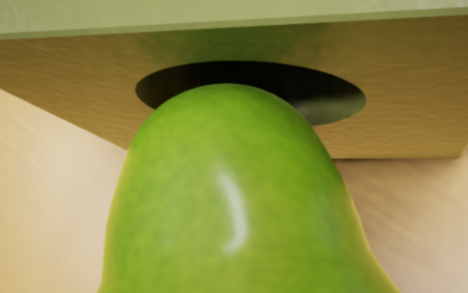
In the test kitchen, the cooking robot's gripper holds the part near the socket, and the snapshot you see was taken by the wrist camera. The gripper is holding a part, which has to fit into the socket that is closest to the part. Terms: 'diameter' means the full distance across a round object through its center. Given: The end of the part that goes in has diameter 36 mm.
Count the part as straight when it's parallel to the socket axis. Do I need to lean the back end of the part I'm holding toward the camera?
No.
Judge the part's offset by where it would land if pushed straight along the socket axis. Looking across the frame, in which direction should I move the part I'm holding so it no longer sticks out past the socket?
To the right.
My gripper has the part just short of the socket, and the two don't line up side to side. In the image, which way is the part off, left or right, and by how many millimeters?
Left, 6 mm
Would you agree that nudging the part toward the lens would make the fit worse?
Yes
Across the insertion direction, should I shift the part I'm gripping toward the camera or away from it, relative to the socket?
I should shift it away from the camera.
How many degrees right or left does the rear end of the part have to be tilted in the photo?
10° left.
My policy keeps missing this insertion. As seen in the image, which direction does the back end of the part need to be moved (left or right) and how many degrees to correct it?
Left, 10 degrees
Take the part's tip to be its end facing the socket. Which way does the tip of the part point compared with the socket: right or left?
Left
